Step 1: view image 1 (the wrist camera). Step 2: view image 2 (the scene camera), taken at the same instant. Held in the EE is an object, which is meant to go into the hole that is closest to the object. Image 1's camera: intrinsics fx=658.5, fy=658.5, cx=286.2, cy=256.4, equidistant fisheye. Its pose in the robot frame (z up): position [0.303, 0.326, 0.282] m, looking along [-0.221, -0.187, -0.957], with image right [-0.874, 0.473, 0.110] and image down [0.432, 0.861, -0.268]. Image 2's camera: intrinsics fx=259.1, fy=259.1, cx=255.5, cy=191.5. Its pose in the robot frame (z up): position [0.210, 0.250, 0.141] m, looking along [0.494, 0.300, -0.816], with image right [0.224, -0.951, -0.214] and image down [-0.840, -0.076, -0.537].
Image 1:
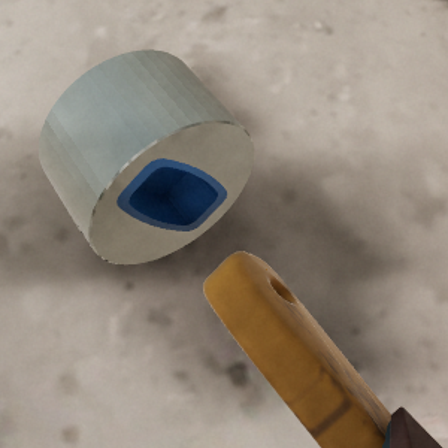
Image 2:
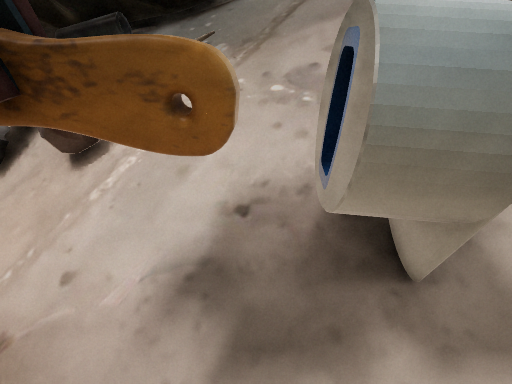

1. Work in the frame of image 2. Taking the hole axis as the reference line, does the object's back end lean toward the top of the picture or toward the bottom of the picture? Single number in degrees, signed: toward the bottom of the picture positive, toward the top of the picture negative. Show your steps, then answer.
Leading end at [237, 107]
50 mm back along its center line: [88, 89]
If it were straight, that would be at [91, 96]
The difference has a component of 7.6 px toward the top of the picture
At about 3.19 px/mm, that's 7.6 / 3.19 = 2.4 mm
Its back end leans asin(2.4 / 50) = 3° that way, so its leading end points toward the bottom of the picture
=> -3
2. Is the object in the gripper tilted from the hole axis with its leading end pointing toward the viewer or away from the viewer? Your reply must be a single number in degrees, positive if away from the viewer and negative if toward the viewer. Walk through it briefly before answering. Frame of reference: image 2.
Leading end at [237, 107]
50 mm back along its center line: [88, 89]
If it were straight, that would be at [91, 96]
The difference has a component of 2.2 px toward the viewer
At about 2.02 px/mm, that's 2.2 / 2.02 = 1.1 mm
Its back end leans asin(1.1 / 50) = 1° that way, so its leading end points away from the viewer
=> 1
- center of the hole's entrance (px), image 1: [176, 198]
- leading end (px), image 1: [230, 268]
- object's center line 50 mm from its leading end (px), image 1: [329, 395]
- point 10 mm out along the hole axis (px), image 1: [192, 219]
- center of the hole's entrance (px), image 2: [334, 115]
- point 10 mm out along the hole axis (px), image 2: [303, 113]
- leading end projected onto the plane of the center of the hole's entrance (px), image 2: [334, 114]
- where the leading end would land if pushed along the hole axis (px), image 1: [175, 198]
